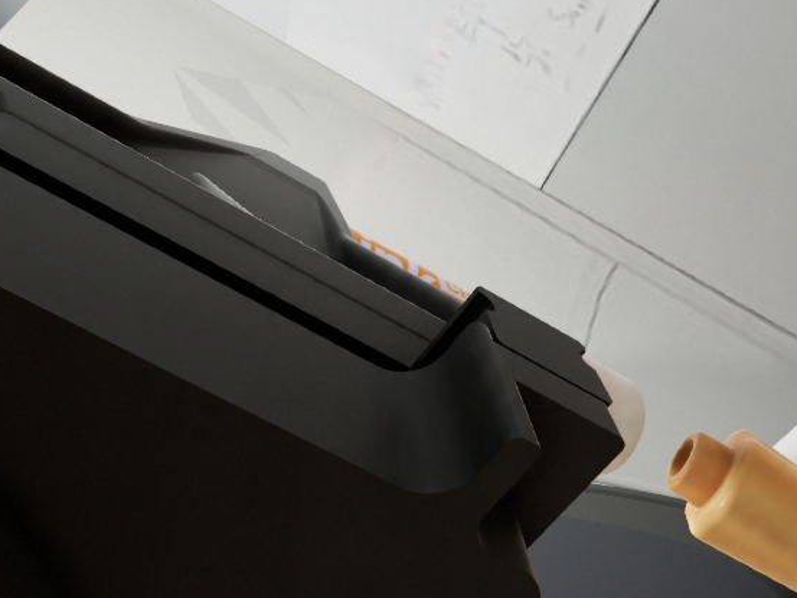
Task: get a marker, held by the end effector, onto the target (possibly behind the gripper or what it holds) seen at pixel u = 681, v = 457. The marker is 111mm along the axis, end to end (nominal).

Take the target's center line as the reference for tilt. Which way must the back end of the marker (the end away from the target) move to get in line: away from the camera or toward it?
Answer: Away from the camera
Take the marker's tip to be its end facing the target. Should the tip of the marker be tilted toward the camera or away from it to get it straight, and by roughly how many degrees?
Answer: Toward the camera, 28.6°
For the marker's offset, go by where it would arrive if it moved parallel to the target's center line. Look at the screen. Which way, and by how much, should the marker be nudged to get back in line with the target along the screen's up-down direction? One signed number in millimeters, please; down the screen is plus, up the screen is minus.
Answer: -2.1 mm
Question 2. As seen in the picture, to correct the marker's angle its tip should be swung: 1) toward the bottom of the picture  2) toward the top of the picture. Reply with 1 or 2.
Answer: 1
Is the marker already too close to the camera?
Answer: No
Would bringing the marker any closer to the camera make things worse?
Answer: No
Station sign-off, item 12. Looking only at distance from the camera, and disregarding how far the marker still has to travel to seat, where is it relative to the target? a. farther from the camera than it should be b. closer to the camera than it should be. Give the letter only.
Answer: a
